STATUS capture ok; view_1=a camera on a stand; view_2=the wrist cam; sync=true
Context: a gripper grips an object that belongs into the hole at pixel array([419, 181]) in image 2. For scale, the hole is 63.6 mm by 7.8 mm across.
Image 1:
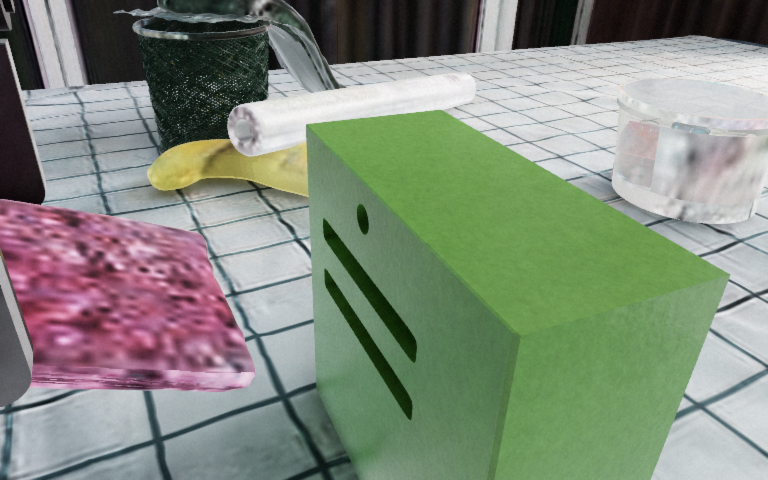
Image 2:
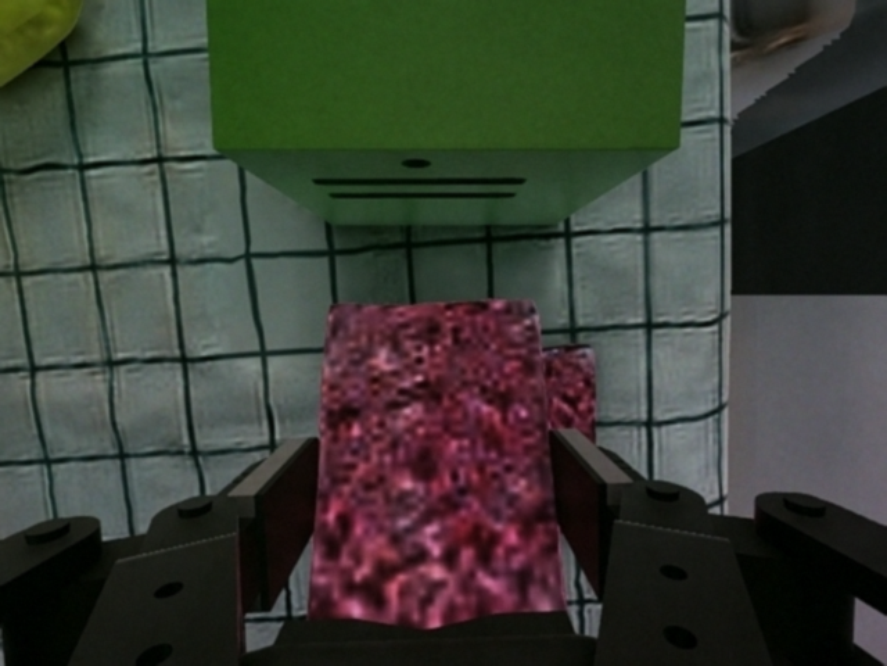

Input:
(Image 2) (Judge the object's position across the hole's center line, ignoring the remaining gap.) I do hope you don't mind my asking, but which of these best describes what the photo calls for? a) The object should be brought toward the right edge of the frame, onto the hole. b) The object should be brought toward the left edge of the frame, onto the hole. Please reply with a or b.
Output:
b
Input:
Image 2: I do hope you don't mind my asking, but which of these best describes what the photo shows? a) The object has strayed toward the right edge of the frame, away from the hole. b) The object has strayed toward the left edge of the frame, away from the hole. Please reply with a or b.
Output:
a
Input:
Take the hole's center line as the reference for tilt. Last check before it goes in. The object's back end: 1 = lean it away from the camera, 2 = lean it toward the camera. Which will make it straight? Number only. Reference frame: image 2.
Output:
1
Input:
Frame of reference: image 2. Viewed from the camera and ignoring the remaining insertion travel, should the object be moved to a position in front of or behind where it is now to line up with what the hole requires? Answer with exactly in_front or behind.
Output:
behind
